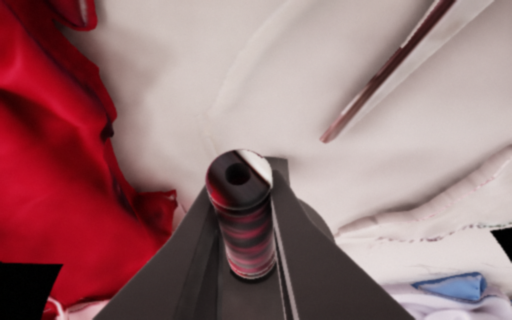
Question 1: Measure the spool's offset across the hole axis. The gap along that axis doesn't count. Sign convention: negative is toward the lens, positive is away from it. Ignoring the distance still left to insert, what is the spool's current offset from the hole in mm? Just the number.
-5.5
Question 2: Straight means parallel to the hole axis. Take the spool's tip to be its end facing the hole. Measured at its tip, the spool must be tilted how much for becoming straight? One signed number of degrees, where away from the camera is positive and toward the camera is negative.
-2°
